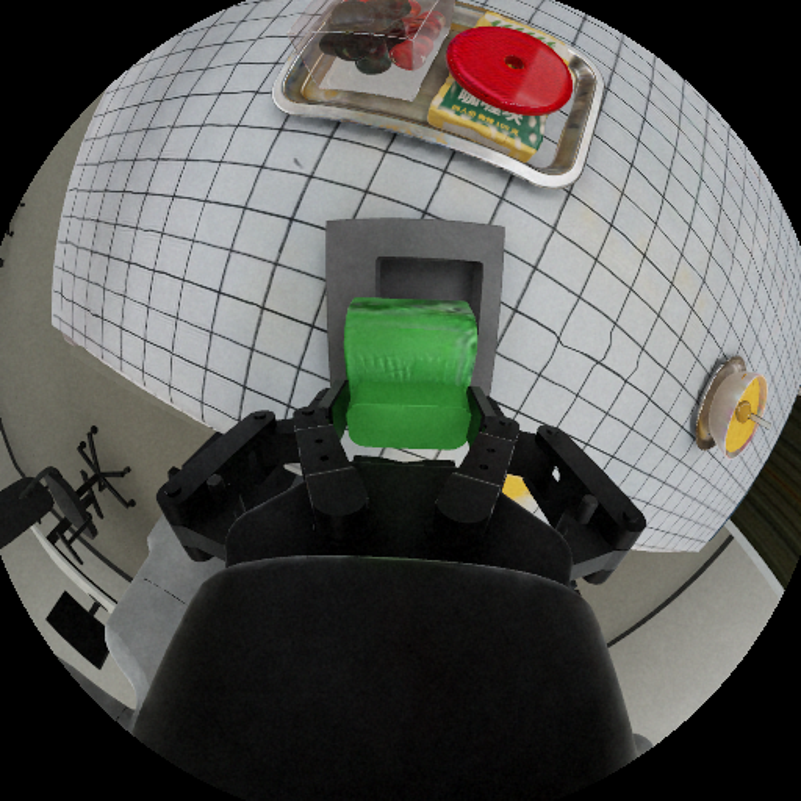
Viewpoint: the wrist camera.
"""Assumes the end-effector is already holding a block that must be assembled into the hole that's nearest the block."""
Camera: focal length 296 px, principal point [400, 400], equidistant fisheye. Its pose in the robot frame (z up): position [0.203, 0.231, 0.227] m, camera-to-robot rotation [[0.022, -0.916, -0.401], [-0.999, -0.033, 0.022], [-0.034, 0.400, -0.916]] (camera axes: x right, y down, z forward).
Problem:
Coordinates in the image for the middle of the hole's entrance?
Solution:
[428, 309]
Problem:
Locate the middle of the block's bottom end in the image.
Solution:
[408, 347]
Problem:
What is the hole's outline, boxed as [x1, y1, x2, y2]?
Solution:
[374, 256, 483, 362]
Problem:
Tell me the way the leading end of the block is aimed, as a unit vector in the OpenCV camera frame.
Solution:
[0.04, -0.60, 0.80]
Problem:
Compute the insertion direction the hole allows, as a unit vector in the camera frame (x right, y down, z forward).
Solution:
[0.03, -0.40, 0.92]
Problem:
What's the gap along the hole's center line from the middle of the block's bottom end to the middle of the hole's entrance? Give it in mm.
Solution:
Hard to tell when looking along the axis: roughly 14 to 34 mm. A look from the side would settle it.
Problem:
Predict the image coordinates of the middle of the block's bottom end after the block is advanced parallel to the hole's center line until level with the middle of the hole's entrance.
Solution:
[408, 341]
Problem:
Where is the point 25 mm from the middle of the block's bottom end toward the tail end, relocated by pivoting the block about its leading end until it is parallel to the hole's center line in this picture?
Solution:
[407, 359]
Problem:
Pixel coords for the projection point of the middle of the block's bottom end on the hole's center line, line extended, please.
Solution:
[429, 313]
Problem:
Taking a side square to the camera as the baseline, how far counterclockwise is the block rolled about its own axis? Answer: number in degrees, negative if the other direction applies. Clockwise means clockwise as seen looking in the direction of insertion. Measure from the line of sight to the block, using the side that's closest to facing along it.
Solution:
0
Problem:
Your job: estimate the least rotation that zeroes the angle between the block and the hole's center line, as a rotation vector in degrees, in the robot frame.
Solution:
[0, 13, 0]
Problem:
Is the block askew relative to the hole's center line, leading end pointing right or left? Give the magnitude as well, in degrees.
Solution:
0 degrees
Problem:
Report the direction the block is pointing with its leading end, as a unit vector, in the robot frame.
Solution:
[0.23, 0.00, -0.97]
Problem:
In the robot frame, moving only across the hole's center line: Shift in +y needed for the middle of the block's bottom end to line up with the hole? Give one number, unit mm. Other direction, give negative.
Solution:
-12
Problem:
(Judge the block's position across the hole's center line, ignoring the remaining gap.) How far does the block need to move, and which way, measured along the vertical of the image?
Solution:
21 mm toward the top
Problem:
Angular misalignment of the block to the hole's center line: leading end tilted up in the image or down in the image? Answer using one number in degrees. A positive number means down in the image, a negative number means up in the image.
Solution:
-13
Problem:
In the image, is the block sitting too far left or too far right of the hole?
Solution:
Left
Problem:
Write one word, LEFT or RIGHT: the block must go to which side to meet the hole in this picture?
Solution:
RIGHT
